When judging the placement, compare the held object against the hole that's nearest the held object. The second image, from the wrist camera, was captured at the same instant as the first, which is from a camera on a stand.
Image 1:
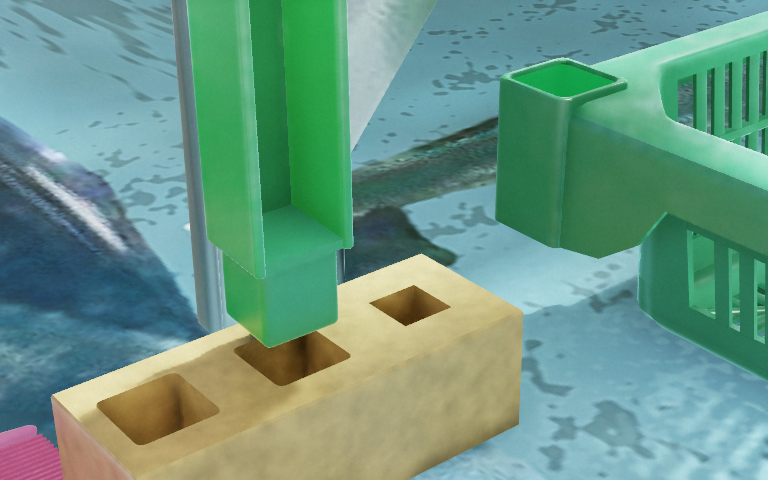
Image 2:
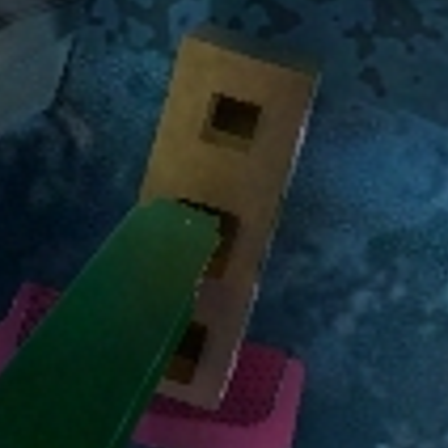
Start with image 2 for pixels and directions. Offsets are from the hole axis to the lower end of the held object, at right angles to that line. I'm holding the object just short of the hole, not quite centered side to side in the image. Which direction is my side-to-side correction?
Rightward.
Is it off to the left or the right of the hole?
left
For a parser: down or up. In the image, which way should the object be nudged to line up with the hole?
down
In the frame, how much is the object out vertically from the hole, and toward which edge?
1.9 mm, toward the top edge
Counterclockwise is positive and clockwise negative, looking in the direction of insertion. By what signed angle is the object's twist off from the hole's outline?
-3°
